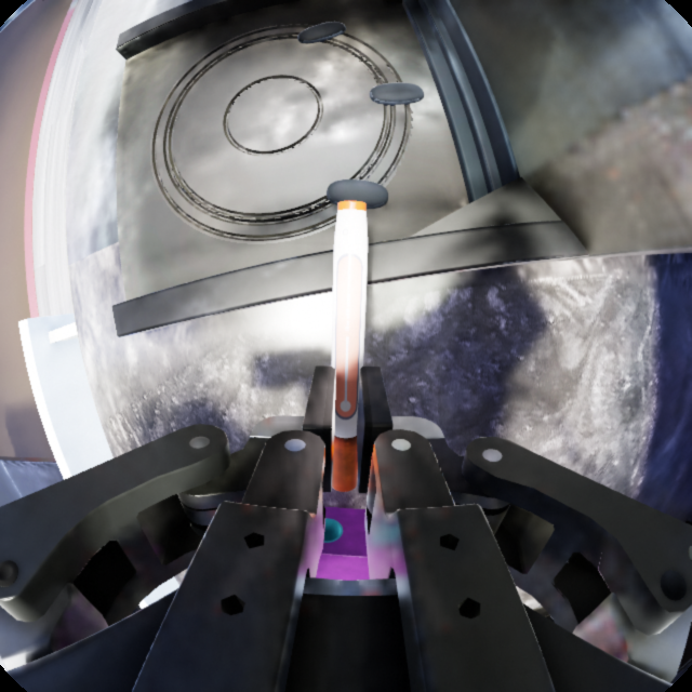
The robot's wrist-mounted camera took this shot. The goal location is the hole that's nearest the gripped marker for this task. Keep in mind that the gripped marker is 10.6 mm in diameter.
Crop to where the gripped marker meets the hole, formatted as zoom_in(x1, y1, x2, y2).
zoom_in(240, 400, 430, 590)
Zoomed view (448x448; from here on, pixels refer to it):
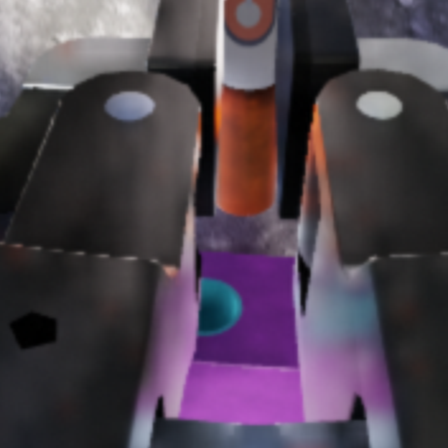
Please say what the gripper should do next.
Swing the gripped marker's rear end 4 deg closer to the camera, pivoting on its leading end. Shift the gripped marker 7 mm left and 4 mm closer to the camera. Then slide it straight in.
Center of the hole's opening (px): x=204, y=306
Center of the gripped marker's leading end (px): x=243, y=196
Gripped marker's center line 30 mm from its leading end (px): x=249, y=35
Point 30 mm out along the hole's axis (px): x=198, y=190
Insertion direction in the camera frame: [-0.01, 0.94, 0.35]
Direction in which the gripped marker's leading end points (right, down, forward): [-0.03, 0.96, 0.28]
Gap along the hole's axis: 25 mm
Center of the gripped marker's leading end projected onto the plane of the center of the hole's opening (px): x=243, y=290
